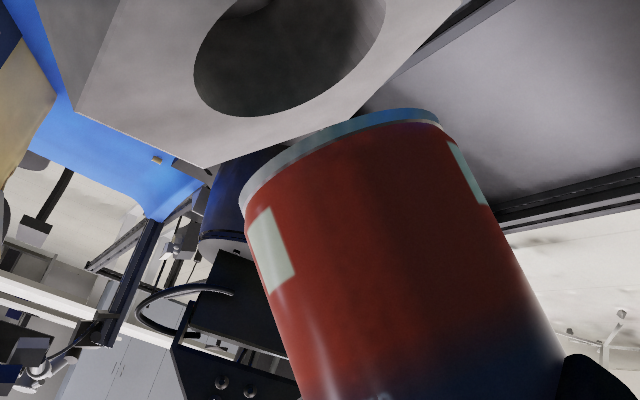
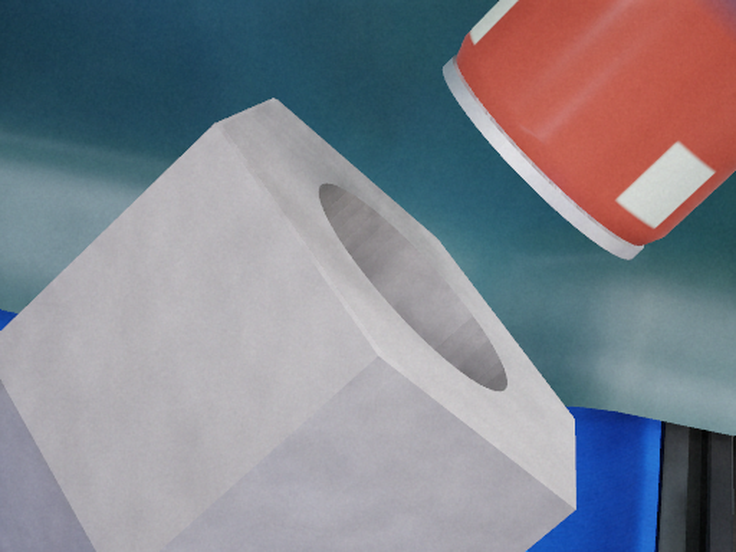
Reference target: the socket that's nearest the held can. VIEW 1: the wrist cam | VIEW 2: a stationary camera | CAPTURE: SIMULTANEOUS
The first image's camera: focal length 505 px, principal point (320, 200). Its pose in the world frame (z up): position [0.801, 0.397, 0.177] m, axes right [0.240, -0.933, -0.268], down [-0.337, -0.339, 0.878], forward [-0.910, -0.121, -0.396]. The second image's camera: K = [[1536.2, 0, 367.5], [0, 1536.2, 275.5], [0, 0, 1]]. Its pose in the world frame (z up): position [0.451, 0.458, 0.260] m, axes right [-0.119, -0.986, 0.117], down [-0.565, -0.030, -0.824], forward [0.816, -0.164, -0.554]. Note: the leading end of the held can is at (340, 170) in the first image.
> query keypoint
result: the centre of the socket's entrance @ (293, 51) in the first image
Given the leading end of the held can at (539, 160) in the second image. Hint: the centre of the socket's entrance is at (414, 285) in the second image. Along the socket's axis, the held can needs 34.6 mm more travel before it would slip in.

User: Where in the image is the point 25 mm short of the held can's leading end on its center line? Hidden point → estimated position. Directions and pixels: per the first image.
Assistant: (382, 267)

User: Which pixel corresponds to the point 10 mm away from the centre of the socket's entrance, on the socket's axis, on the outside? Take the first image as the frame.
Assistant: (310, 81)

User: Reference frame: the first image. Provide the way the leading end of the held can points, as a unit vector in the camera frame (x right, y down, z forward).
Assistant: [-0.36, -0.88, 0.30]

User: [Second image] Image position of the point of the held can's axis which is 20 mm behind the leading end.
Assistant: (616, 85)

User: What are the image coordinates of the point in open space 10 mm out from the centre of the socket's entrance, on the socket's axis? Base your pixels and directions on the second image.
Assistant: (452, 251)

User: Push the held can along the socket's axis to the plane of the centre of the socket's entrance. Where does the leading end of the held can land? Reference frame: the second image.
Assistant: (405, 281)

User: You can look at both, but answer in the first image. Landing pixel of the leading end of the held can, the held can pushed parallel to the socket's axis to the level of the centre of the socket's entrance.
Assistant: (281, 59)

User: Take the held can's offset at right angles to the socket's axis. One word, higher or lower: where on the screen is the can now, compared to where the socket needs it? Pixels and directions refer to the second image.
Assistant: higher

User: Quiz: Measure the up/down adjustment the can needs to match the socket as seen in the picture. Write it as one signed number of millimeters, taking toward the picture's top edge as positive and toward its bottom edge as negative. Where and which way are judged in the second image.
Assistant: -1.8 mm

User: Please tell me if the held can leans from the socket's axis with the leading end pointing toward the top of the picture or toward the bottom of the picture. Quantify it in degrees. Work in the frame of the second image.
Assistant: Down, 2°

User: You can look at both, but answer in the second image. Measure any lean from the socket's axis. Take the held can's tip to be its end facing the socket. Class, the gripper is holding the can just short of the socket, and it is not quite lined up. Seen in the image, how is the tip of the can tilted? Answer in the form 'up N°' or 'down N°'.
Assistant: down 2°

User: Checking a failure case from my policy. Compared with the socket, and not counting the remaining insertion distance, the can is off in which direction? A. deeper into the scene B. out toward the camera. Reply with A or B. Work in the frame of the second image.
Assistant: B

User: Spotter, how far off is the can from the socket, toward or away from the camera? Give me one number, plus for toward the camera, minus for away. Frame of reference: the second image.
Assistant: +3.5 mm

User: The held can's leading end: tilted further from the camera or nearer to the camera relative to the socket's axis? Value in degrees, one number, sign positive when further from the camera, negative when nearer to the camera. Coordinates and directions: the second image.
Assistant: 4
